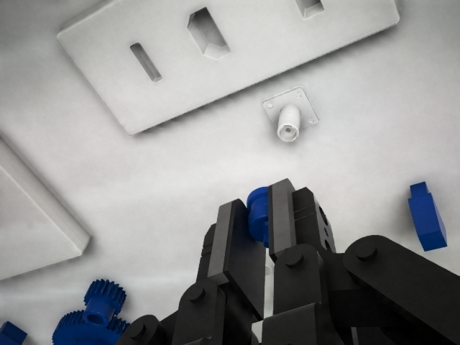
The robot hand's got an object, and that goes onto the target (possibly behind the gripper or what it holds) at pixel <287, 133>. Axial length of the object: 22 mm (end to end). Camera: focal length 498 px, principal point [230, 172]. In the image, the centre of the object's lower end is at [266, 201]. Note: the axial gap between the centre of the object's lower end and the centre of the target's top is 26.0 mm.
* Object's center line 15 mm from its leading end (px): [268, 230]
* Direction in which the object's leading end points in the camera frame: [0.02, -0.60, 0.80]
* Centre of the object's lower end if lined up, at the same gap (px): [281, 175]
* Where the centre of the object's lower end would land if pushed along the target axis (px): [273, 158]
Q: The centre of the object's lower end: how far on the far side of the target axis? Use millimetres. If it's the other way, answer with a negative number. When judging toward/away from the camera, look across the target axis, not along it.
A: 12.5
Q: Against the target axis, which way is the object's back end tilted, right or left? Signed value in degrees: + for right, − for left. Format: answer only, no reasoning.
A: 8
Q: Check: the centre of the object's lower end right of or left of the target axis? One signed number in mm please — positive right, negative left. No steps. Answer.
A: -3.9
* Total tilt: 8°
